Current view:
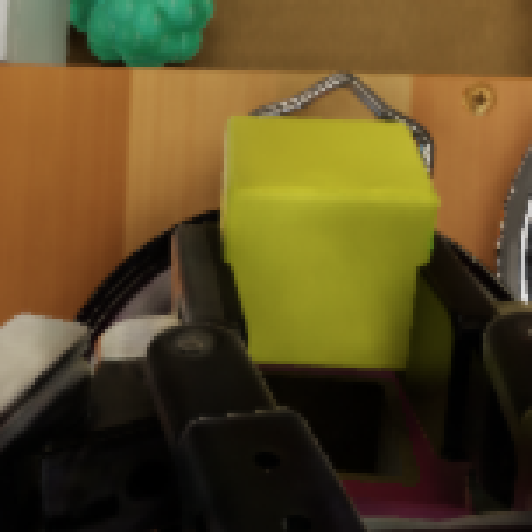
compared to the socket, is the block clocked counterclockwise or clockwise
counterclockwise
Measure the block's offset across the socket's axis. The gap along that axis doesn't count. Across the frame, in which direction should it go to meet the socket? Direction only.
left
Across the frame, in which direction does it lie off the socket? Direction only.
right
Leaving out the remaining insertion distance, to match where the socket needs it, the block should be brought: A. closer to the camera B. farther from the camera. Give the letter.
A
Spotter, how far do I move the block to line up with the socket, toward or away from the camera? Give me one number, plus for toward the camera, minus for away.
+8 mm
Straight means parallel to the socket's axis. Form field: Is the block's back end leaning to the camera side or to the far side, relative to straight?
The back end leans 10° to the camera side.
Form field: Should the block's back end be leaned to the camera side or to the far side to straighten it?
The back end should be leaned 10° to the far side.
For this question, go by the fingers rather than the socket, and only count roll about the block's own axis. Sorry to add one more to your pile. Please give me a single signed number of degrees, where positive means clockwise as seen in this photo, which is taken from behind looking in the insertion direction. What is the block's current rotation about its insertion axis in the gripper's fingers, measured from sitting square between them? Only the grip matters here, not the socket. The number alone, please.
6
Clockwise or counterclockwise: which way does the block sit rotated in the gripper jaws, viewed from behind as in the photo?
Clockwise
